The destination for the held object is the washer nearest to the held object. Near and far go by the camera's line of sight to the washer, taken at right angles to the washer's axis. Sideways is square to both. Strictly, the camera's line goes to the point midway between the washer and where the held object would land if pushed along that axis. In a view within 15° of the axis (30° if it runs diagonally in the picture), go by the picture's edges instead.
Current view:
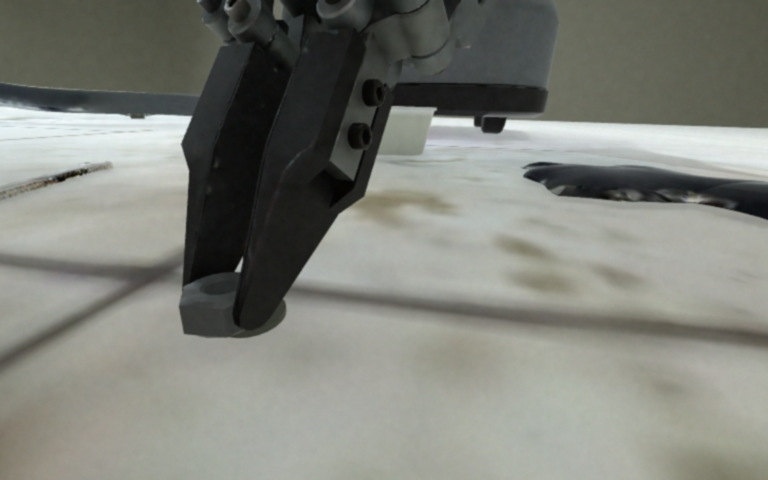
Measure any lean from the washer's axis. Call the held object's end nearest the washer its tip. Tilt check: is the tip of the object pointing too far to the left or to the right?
left
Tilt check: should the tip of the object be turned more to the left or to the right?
right
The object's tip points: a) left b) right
a
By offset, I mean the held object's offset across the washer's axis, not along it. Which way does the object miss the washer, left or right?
left
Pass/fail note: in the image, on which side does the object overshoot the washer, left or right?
Left
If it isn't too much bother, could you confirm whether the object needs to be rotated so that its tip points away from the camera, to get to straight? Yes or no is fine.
Yes
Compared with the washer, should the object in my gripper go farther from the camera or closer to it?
It should go farther from the camera.
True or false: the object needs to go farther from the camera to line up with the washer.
True
